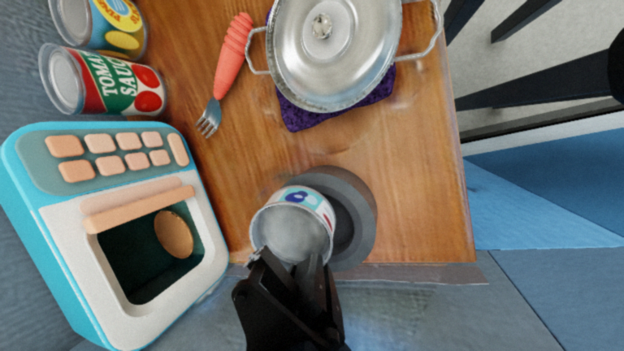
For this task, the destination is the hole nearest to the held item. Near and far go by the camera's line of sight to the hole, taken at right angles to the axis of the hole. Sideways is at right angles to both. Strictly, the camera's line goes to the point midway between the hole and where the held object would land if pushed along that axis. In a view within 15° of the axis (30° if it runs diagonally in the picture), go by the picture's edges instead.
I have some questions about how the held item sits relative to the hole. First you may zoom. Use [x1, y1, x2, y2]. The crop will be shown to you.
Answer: [240, 140, 400, 300]
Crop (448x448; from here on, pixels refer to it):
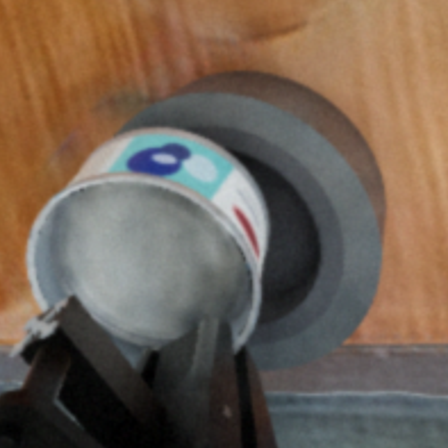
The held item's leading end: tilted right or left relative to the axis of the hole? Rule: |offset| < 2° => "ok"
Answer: Left
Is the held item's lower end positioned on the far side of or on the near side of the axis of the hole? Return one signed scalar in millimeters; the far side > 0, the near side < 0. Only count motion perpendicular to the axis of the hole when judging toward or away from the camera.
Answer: -3
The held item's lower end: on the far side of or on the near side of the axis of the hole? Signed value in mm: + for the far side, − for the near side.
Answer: -3
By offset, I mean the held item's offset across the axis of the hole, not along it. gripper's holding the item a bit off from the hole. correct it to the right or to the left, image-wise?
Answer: to the right
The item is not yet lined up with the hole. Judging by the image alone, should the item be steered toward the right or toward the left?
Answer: Toward the right
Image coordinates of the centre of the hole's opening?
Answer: (221, 240)
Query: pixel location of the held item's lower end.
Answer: (168, 219)
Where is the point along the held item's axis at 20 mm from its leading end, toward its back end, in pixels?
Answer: (151, 256)
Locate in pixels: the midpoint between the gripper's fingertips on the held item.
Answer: (200, 351)
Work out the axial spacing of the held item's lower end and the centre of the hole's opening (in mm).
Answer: 14
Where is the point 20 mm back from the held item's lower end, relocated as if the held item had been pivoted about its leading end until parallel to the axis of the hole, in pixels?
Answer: (140, 250)
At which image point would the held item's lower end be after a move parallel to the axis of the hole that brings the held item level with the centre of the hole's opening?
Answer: (184, 202)
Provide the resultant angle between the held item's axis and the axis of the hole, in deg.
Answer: 10
